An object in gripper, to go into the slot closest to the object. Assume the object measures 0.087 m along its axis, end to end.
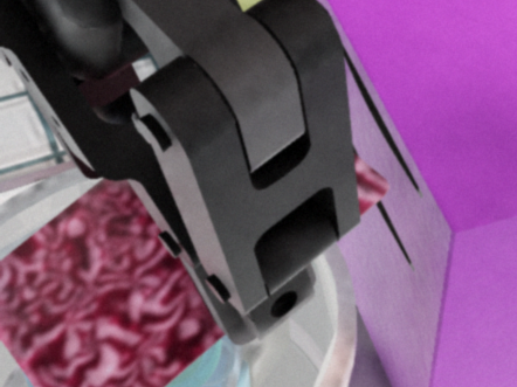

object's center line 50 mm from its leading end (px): (154, 261)
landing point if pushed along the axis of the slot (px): (372, 109)
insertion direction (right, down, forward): [0.93, -0.23, 0.27]
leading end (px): (318, 121)
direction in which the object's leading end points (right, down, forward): [0.73, -0.64, 0.23]
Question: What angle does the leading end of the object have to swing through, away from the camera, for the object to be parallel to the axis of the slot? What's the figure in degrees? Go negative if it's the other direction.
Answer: 0
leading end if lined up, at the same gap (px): (318, 120)
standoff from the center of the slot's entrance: 13.7 mm
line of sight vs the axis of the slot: 74°
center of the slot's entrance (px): (372, 107)
